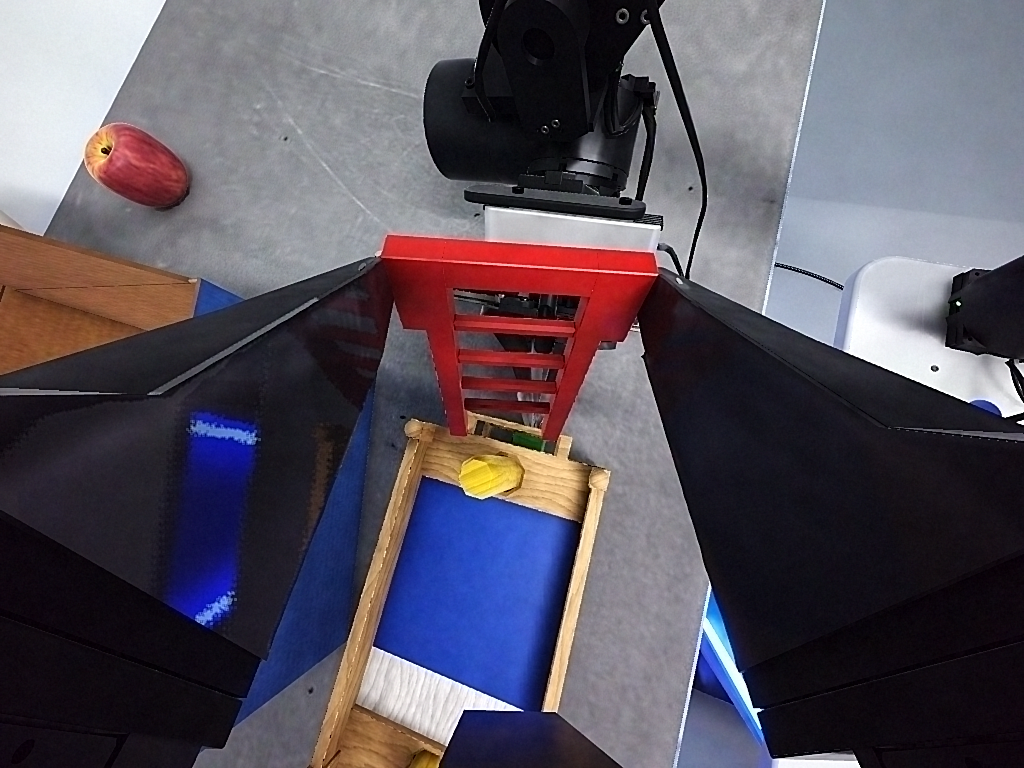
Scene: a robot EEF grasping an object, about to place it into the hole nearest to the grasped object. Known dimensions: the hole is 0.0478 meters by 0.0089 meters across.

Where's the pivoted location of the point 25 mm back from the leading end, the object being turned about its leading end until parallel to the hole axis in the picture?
(491, 430)

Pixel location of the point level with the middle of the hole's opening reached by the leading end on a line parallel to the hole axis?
(518, 440)

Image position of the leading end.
(504, 434)

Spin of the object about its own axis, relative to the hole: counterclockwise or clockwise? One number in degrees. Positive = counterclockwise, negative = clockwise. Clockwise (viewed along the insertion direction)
14

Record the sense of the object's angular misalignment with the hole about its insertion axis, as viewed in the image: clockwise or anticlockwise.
anticlockwise

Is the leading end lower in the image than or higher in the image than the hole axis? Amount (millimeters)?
Lower, 2 mm

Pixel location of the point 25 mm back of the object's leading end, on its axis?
(506, 410)

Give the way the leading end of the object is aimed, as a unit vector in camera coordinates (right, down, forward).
[-0.05, 0.50, 0.87]

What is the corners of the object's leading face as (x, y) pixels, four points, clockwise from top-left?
(455, 427), (553, 432), (553, 442), (454, 437)

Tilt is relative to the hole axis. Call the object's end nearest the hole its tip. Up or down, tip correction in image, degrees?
Up 18°

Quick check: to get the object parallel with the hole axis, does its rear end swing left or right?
Left

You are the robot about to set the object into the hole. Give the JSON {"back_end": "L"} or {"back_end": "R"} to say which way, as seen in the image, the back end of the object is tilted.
{"back_end": "R"}

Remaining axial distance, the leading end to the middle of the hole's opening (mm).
Can't tell exactly from nearly end-on: probably 34 to 56 mm. A look from the side would settle it.

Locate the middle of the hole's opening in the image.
(513, 435)
